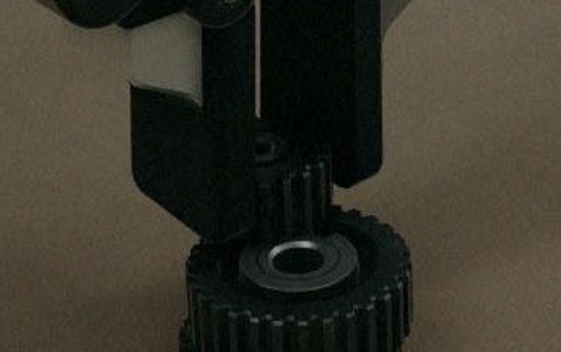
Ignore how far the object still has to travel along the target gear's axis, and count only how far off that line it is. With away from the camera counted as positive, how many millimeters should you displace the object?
-15.0 mm
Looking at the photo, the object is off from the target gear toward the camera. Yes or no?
No
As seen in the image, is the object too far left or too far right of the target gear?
Too far left
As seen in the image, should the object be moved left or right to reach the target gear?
Right
